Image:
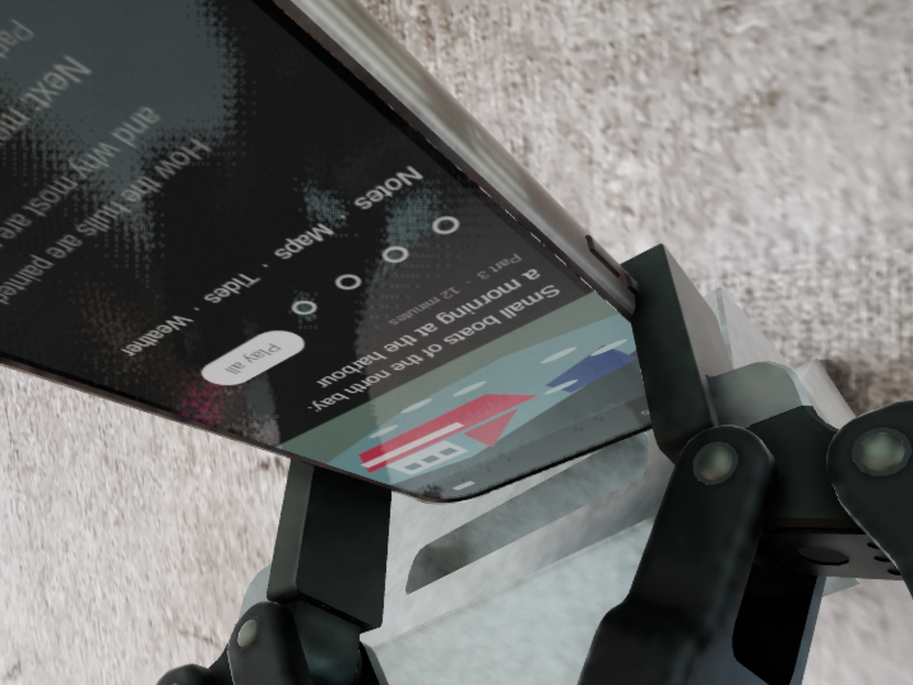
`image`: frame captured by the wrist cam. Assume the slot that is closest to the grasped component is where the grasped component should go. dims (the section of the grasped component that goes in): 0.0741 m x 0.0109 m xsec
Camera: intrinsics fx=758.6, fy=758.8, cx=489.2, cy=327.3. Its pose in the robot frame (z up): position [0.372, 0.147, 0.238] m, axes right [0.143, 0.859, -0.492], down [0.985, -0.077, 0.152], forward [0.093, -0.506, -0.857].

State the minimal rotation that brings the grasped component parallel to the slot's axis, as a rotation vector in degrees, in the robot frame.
[17, -23, 8]
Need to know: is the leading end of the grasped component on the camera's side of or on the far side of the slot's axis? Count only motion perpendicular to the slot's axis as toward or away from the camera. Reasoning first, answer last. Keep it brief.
Leading end at (574, 441), slot at (515, 517)
Gap along the axis ≈ 7.8 mm
Pushed straight in, it lands at (596, 462)
Its miss has a component of 26.3 px towards the camera
Scale that way ≈ 2.24 px/mm
Offset = 26.3 / 2.24 = 11.7 mm
Answer: camera's side
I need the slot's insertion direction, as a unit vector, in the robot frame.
[0.77, 0.38, -0.52]
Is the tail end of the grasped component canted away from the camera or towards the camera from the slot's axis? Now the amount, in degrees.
29 deg towards
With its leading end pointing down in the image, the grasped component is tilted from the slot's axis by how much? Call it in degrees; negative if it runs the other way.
-9
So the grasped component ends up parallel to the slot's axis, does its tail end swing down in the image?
no
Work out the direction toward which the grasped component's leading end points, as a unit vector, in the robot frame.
[0.51, 0.07, -0.85]
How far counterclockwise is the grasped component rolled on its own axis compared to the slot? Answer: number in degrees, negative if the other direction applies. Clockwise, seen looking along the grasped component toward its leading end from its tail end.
0
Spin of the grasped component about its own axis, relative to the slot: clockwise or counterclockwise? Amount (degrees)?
0 deg
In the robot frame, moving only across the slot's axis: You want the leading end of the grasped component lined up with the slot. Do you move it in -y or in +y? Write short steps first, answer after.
Move down in the image ≈ 22.0 mm, along [0.63, -0.57, 0.52]
Move away from the camera ≈ 11.7 mm, along [-0.10, -0.73, -0.67]
y: 22.0 × -0.57 + 11.7 × -0.73 = -21.1 mm
Answer: -y
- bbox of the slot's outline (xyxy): [401, 424, 649, 597]
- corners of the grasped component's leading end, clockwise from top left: (461, 466), (694, 369), (708, 411), (466, 505)
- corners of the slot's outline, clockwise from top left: (415, 550), (648, 424), (649, 473), (401, 597)
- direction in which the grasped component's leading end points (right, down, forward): [0.56, 0.37, 0.74]
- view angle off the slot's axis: 60 deg
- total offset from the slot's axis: 24.9 mm
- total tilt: 30 deg
